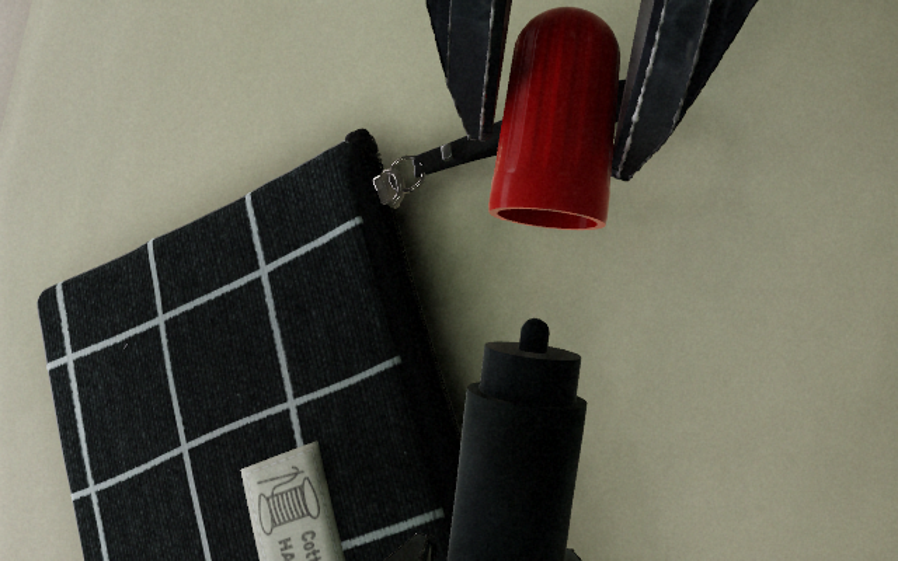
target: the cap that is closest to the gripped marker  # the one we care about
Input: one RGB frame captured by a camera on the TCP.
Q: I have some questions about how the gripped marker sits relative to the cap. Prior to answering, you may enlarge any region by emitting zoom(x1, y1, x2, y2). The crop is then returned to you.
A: zoom(270, 41, 790, 561)
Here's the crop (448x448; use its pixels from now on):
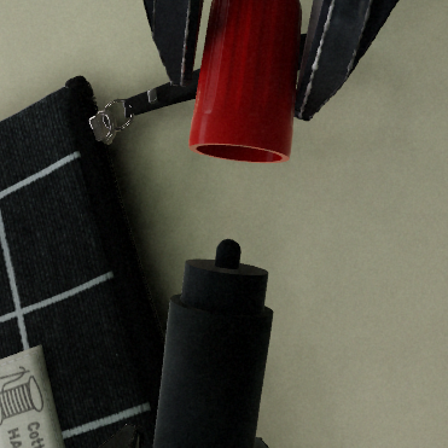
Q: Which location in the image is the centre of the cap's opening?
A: (238, 153)
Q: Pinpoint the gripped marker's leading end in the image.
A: (230, 238)
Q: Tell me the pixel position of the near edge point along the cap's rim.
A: (239, 146)
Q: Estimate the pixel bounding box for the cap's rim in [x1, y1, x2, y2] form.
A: [196, 144, 282, 161]
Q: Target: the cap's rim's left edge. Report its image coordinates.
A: (195, 148)
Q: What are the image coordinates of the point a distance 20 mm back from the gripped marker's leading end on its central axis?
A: (216, 346)
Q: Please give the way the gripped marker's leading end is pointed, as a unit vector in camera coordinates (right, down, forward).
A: [0.12, -0.99, -0.09]
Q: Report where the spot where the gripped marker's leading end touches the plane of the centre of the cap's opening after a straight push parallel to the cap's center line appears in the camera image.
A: (241, 147)
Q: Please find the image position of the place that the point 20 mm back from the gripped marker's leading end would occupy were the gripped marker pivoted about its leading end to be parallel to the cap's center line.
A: (216, 349)
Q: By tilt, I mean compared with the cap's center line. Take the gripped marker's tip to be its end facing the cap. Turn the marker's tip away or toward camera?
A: away
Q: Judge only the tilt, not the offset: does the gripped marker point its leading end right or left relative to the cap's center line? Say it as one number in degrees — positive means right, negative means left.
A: 0
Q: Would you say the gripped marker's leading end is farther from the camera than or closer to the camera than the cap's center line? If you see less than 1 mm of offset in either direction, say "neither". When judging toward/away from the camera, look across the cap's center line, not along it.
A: Closer
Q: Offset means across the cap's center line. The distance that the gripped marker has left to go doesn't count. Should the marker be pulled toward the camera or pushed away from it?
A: pushed
